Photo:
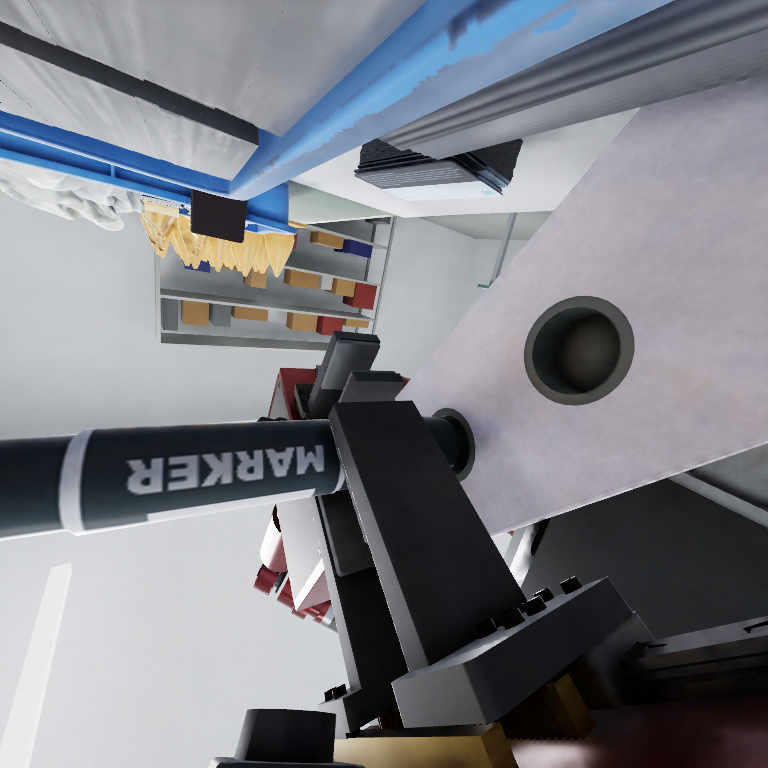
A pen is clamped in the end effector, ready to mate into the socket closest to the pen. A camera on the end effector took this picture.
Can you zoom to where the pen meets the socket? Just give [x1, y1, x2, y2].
[220, 240, 550, 570]
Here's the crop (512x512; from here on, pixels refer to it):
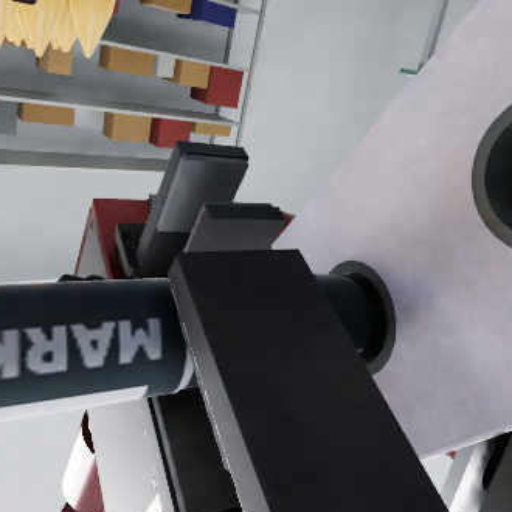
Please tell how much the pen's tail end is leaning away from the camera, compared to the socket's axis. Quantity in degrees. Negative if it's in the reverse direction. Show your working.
Leading end at (341, 317)
50 mm back along its center line: (155, 335)
If it were straight, that would be at (153, 335)
The difference has a component of 1.1 px closer to the camera
At about 1.6 px/mm, that's 1.1 / 1.6 = 0.7 mm
Its tail end leans asin(0.7 / 50) = 1° that way, so its leading end points farther from the camera
=> -1
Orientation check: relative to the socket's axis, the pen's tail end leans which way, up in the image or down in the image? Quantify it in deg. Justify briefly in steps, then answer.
Leading end at (341, 317)
50 mm back along its center line: (155, 335)
If it were straight, that would be at (153, 335)
The difference has a component of 1.0 px down in the image
At about 4.95 px/mm, that's 1.0 / 4.95 = 0.2 mm
Its tail end leans asin(0.2 / 50) = 0° that way
=> 0°
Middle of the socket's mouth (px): (353, 317)
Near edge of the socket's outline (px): (386, 314)
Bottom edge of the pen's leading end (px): (347, 360)
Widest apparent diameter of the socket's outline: 94 px
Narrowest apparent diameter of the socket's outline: 61 px
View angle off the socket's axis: 49°
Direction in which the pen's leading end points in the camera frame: [0.86, 0.02, 0.52]
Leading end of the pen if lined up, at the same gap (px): (346, 318)
